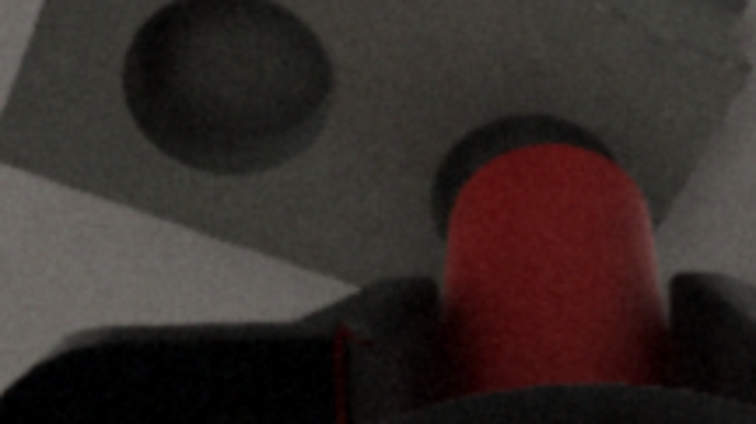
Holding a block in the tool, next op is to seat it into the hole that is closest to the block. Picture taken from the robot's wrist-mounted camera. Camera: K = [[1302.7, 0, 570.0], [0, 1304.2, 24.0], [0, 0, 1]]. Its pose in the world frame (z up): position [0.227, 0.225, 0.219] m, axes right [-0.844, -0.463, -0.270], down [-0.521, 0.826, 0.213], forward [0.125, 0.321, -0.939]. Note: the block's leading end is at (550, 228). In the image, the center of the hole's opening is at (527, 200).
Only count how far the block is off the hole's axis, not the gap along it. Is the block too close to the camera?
Yes.
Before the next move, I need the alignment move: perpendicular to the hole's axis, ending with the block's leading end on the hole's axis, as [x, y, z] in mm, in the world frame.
[0.0, 4.7, 0.0]
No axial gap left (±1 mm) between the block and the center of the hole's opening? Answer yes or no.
no
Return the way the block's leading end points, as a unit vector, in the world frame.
[0.36, -0.04, -0.93]
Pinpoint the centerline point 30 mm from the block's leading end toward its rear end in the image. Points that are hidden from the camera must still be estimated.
(554, 372)
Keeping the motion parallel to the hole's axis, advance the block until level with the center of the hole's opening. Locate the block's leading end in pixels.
(542, 175)
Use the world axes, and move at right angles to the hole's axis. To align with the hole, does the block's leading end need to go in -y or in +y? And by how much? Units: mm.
+y, 4.7 mm
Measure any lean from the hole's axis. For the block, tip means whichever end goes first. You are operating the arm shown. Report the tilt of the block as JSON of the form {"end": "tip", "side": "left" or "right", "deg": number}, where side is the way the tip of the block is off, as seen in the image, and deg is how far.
{"end": "tip", "side": "right", "deg": 4}
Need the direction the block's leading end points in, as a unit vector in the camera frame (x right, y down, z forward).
[-0.03, -0.42, 0.91]
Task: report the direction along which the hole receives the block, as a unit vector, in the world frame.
[0.41, 0.00, -0.91]
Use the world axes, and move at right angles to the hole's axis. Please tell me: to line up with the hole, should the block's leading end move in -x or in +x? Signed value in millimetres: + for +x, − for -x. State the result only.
0.0
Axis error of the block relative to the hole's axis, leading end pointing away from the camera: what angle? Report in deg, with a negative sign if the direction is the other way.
-1
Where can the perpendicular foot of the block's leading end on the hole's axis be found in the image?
(534, 254)
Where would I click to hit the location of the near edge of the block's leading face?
(538, 142)
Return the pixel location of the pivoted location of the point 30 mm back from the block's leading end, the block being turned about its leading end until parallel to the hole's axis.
(570, 368)
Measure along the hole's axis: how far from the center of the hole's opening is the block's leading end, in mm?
14.5 mm
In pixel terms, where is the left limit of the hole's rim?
(431, 213)
